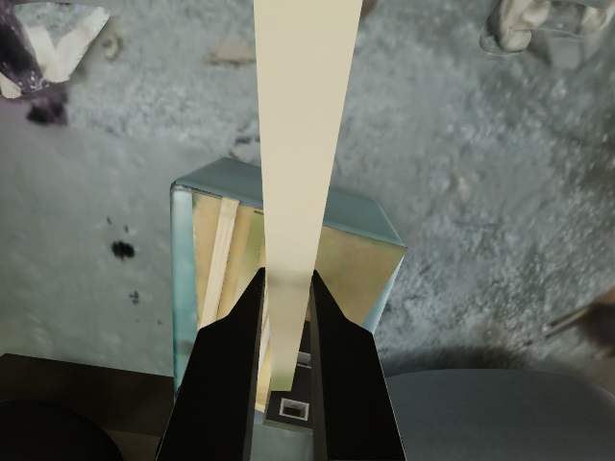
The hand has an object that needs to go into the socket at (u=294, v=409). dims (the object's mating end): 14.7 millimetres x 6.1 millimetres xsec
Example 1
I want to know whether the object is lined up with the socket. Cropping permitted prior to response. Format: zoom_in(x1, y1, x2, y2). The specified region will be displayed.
zoom_in(220, 350, 320, 450)
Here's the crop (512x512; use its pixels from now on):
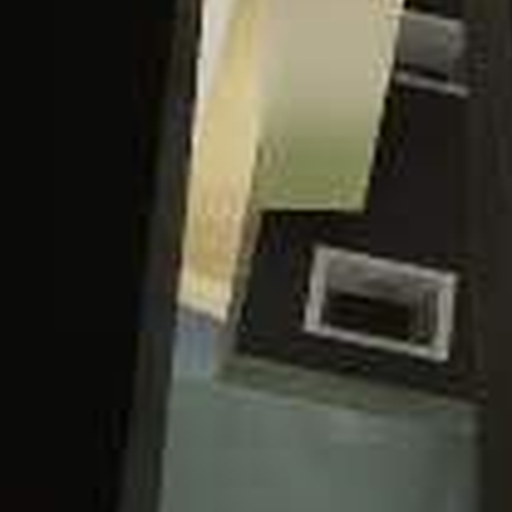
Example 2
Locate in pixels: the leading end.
(312, 187)
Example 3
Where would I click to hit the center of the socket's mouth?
(381, 302)
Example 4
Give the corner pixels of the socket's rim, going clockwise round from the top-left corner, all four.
(329, 256), (443, 280), (434, 349), (316, 324)
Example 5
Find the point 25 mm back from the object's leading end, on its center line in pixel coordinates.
(316, 145)
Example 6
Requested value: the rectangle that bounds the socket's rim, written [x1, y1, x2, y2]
[316, 256, 443, 349]
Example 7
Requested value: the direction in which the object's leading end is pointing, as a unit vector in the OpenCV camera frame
[-0.09, 0.63, 0.77]
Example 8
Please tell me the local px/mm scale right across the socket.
6.7
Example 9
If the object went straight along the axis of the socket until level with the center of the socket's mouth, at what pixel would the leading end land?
(302, 203)
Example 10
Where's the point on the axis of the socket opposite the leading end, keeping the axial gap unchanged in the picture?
(394, 289)
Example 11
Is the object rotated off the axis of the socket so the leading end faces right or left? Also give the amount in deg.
7° right
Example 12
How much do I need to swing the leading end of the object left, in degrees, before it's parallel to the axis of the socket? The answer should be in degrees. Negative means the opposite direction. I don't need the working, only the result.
7
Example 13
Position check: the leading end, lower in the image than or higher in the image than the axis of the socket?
Higher
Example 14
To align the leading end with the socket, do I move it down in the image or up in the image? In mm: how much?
12.8 mm down
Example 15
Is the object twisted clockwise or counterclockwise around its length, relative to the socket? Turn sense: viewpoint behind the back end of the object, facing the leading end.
Counterclockwise
